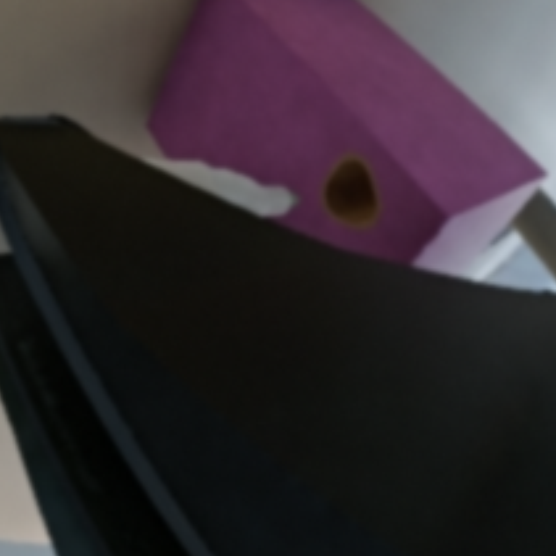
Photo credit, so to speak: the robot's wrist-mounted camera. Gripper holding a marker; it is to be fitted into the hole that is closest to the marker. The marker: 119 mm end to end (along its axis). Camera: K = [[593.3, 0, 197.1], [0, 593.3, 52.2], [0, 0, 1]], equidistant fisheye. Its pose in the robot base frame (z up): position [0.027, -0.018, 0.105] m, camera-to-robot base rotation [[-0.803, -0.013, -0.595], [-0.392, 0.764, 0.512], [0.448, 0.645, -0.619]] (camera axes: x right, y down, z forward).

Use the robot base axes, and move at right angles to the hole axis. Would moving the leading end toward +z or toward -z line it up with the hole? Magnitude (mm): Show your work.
Move toward the bottom of the picture ≈ 1.2 mm, along [0.00, 0.50, 0.87]
Move further from the camera ≈ -0.7 mm, along [0.00, 0.87, -0.50]
z: 1.2 × 0.87 + -0.7 × -0.5 = 1.4 mm
So: 1.4 mm +z
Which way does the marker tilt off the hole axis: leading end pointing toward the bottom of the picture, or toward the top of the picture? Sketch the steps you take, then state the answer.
Leading end at [297, 199]
10 mm back along its center line: [261, 201]
If it were straight, that would be at [256, 208]
The difference has a component of 5.6 px toward the top of the picture
At about 5.79 px/mm, that's 5.6 / 5.79 = 1.0 mm
Its rear end leans asin(1.0 / 10) = 6° that way, so its leading end points toward the bottom of the picture
So: Down
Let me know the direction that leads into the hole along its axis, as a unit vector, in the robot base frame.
[-1.00, 0.00, 0.00]
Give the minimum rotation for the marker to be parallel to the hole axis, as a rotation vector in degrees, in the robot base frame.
[0, -1, 10]
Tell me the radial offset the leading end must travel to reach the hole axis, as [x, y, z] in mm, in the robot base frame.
[0.0, 0.0, 1.4]
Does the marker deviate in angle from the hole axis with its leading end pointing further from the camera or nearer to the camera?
Further
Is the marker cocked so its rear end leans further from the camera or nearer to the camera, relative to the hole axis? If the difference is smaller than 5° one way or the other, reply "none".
Nearer
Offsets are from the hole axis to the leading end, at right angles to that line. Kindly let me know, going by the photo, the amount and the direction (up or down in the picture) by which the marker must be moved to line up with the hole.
Down, 1.2 mm
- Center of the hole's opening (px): [350, 193]
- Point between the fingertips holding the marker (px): [55, 173]
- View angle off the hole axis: 40°
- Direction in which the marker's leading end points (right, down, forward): [0.73, 0.15, 0.66]
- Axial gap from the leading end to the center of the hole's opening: 14.3 mm
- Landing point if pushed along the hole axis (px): [346, 188]
